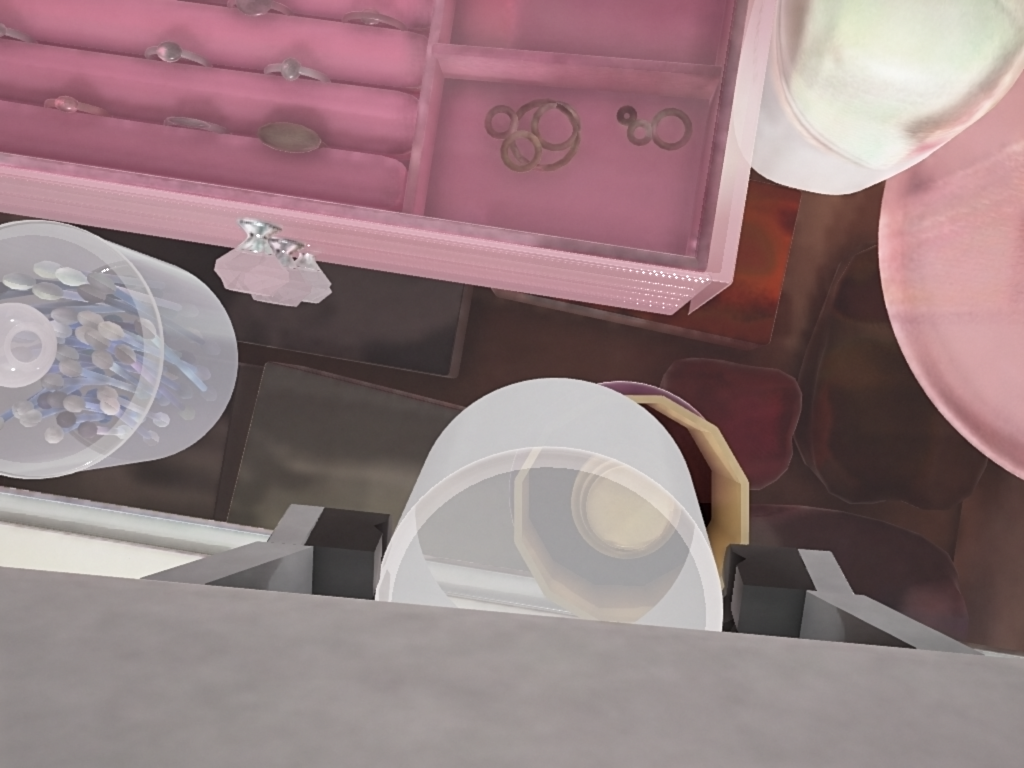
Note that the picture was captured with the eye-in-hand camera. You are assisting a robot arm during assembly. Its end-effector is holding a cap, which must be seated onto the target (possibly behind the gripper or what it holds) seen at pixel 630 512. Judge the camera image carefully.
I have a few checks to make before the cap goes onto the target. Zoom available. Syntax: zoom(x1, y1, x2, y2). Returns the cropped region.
zoom(240, 180, 820, 760)
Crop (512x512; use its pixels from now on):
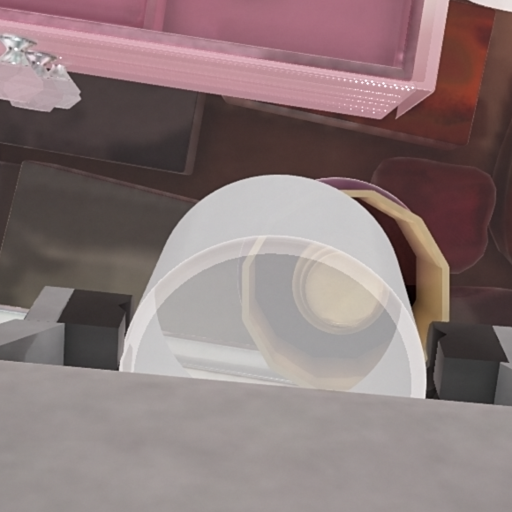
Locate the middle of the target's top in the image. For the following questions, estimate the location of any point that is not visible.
(344, 293)
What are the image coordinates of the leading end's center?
(277, 295)
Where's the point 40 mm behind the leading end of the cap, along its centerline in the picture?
(275, 373)
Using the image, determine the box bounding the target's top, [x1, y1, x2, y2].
[240, 189, 450, 397]
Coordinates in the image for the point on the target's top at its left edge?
(238, 293)
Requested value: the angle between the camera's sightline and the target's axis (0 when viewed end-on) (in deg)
6°
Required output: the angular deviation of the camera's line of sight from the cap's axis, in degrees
18°
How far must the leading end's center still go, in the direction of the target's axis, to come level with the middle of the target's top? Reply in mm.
Can't tell exactly when looking along the axis: roughly 0 to 10 mm. A side view would settle it.
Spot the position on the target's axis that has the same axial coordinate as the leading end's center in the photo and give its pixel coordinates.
(346, 296)
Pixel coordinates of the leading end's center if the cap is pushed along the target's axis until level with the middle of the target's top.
(278, 292)
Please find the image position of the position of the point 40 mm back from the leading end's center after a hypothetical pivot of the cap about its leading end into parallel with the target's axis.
(276, 318)
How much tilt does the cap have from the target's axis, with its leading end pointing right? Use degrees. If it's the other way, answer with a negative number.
0
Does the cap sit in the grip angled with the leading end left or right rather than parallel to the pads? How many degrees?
0°
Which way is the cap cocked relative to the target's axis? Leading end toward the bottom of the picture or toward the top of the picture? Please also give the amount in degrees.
up, 13°
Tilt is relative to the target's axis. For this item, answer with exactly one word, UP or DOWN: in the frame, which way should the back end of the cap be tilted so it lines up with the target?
UP
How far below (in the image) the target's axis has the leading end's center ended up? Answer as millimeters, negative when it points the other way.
-0.2
